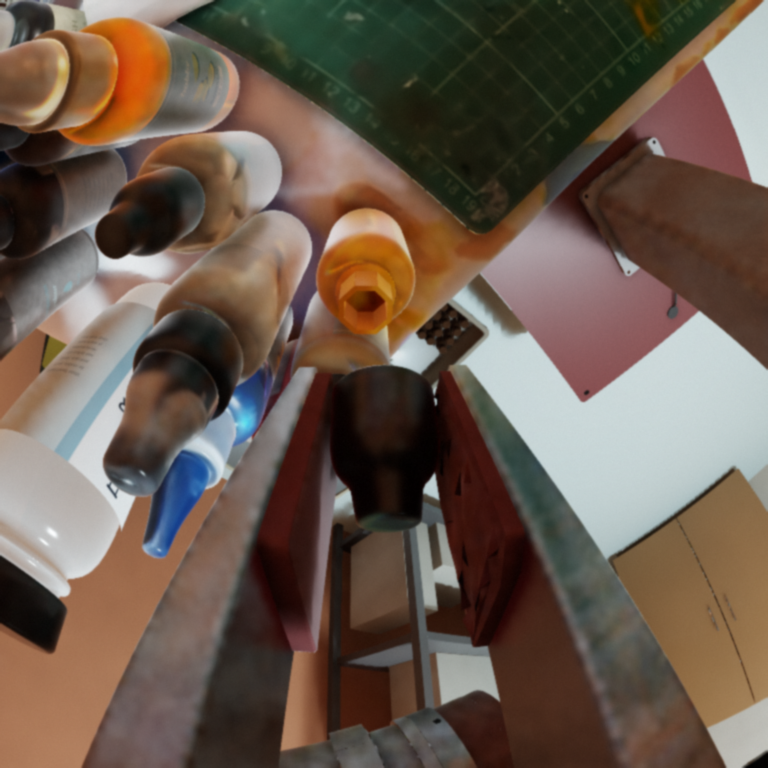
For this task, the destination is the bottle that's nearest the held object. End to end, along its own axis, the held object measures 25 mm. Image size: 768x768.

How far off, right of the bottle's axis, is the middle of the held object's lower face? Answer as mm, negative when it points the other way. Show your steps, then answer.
Leading end at x=382, y=397, bottle at x=365, y=310
Gap along the axis ≈ 34.5 mm
Pushed straight on, it lands at x=377, y=315
Its miss has a component of 12.3 px right
Scale that way ≈ 3.83 px/mm
Offset = 12.3 / 3.83 = 3.2 mm
So: 3.2
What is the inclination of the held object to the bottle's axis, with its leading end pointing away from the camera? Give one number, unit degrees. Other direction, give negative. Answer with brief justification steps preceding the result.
If it were straight, the held object would be seen about 38° from end-on
It's seen about 54° from end-on
Its tail end leans 54 - 38 = 16° farther from the camera, so its leading end points closer to the camera
So: -16
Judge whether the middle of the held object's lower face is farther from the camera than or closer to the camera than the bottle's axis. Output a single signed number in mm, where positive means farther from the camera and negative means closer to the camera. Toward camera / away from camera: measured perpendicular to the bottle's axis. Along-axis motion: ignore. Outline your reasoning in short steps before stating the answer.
Leading end at x=382, y=397, bottle at x=365, y=310
Gap along the axis ≈ 34.5 mm
Pushed straight on, it lands at x=377, y=315
Its miss has a component of 4.9 px farther from the camera
Scale that way ≈ 3.42 px/mm
Offset = 4.9 / 3.42 = 1.4 mm
So: 1.4
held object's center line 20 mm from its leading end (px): x=386, y=496
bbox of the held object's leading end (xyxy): [331, 363, 433, 424]
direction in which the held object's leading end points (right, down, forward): [-0.03, -0.79, 0.62]
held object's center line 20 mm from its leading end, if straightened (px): x=387, y=479
